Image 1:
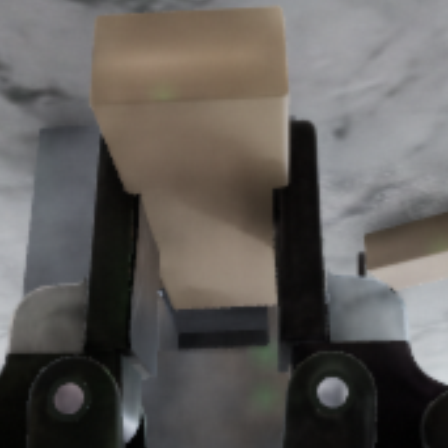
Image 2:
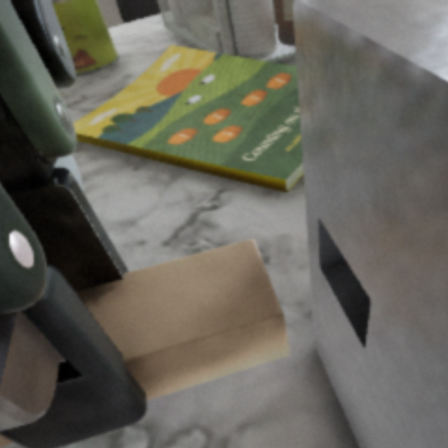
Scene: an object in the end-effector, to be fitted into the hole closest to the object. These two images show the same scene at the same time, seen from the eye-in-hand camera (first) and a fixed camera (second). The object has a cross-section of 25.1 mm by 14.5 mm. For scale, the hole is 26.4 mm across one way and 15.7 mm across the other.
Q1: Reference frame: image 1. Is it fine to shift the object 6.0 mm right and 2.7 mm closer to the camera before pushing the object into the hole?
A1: No. That move goes the wrong way. Move the object 6.0 mm left and 2.7 mm closer to the camera. Then push it straight in.
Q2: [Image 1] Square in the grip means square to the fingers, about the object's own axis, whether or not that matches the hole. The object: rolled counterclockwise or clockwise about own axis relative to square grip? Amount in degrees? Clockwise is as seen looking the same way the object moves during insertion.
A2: 1.6 deg counterclockwise
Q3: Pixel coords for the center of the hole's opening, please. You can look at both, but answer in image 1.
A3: (212, 316)
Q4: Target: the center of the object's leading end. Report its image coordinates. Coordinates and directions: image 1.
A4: (229, 277)
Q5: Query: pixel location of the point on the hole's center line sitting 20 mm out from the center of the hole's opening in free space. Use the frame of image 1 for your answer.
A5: (203, 285)
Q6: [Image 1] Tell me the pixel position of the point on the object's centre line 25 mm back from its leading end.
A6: (220, 226)
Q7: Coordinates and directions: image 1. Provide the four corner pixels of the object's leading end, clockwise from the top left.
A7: (173, 250), (284, 244), (288, 305), (172, 310)
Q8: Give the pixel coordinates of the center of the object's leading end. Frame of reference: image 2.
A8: (272, 294)
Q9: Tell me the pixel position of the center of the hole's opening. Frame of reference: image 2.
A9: (340, 280)
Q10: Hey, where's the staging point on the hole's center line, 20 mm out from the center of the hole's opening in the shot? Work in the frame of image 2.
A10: (250, 307)
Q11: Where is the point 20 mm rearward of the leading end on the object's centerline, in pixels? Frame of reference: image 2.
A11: (184, 320)
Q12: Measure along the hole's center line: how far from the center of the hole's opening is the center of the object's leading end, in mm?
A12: 14.3 mm
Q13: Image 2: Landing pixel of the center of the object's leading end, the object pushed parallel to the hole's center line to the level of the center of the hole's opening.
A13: (331, 276)
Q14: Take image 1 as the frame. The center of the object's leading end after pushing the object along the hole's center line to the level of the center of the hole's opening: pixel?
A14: (234, 300)
